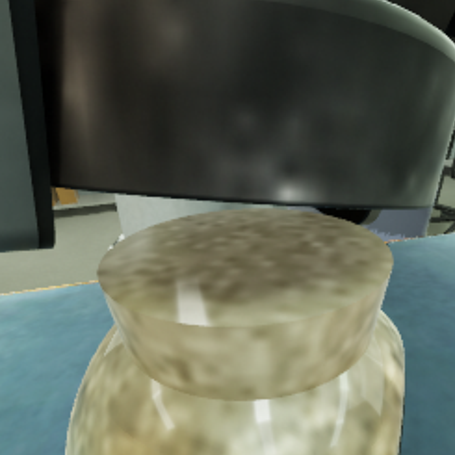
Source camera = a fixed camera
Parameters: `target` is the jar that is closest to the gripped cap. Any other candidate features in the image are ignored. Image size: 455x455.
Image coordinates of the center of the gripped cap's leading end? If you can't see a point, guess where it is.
(235, 190)
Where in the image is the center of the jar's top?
(244, 246)
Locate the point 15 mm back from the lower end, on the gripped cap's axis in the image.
(240, 94)
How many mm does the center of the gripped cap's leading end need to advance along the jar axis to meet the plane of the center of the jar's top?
10.0 mm
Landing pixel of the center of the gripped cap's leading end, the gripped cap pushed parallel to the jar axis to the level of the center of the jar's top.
(239, 242)
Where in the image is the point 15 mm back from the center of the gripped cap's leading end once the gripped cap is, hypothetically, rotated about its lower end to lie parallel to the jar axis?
(230, 91)
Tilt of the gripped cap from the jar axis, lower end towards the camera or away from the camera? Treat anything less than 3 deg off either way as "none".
Towards
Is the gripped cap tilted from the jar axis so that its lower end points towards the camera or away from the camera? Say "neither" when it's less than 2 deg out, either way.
Towards
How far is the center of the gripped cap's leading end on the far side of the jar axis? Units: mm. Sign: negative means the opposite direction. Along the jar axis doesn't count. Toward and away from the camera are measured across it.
1.9
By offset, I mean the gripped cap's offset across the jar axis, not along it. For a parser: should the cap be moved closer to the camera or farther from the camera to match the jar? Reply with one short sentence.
It should be moved closer to the camera.
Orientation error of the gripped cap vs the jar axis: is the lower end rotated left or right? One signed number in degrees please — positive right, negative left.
-6
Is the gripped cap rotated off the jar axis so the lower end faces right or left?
Left
